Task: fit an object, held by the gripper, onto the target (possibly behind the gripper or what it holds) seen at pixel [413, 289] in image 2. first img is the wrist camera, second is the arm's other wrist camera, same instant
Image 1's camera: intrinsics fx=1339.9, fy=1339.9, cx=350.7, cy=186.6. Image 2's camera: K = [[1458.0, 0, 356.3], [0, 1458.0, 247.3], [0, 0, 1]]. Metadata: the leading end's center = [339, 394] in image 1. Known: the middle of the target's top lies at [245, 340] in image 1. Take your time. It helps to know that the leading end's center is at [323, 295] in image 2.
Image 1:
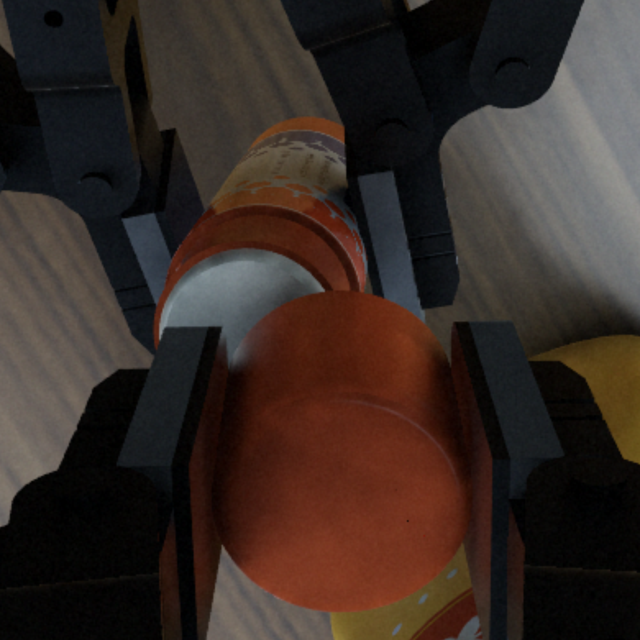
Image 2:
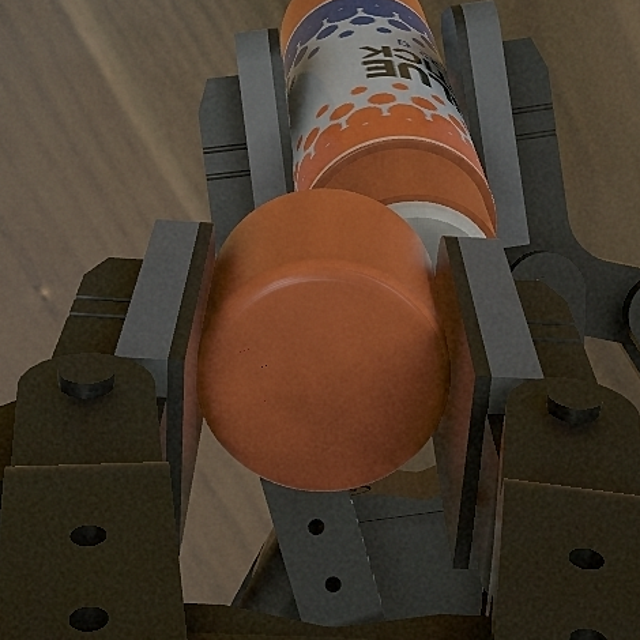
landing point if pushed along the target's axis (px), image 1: [344, 370]
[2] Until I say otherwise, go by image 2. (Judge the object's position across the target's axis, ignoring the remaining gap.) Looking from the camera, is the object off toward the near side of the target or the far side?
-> Near side
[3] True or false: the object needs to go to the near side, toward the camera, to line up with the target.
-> False
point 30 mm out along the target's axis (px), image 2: [446, 424]
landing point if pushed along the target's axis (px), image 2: [318, 261]
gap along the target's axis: 8.6 mm
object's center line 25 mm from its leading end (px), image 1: [342, 510]
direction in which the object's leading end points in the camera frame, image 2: [-0.02, -0.35, 0.94]
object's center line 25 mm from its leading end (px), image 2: [323, 385]
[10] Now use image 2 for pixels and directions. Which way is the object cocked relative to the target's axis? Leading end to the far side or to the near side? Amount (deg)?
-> far side, 8.2°
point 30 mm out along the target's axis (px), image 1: [206, 431]
